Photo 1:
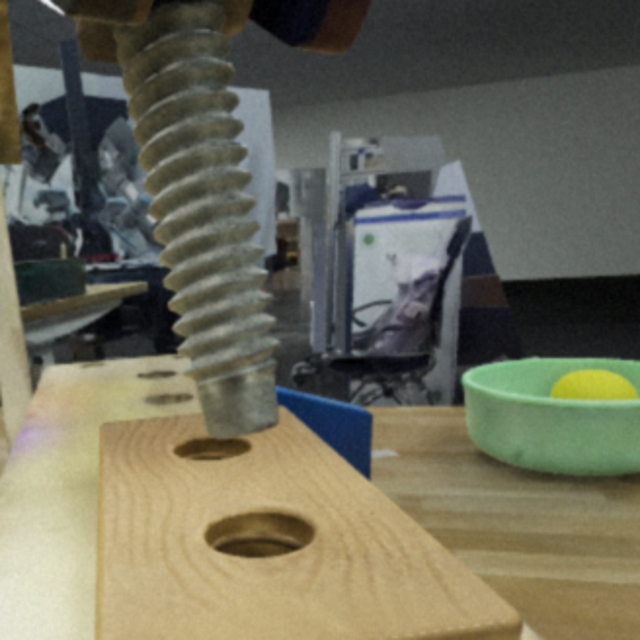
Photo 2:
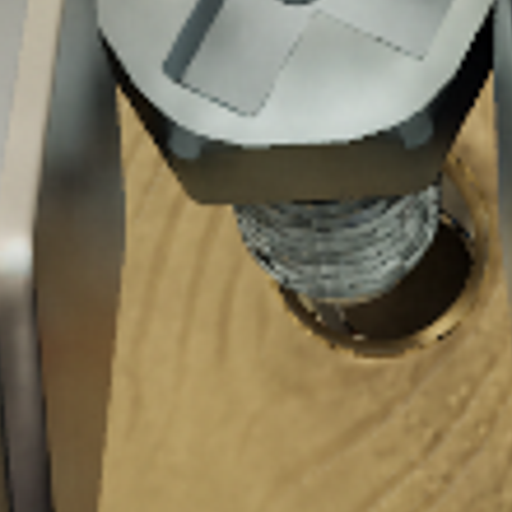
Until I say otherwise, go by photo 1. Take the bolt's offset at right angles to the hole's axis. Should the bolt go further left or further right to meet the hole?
right
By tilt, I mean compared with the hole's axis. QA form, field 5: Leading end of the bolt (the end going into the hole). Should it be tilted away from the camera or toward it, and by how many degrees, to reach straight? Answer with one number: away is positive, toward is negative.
8.4°
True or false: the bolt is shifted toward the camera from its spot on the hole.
True
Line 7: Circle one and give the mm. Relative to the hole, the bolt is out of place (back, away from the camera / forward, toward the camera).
Forward, toward the camera, 1.3 mm
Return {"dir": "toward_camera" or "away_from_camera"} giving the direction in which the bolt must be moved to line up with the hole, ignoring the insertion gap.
{"dir": "away_from_camera"}
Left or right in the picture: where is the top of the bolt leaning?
Left
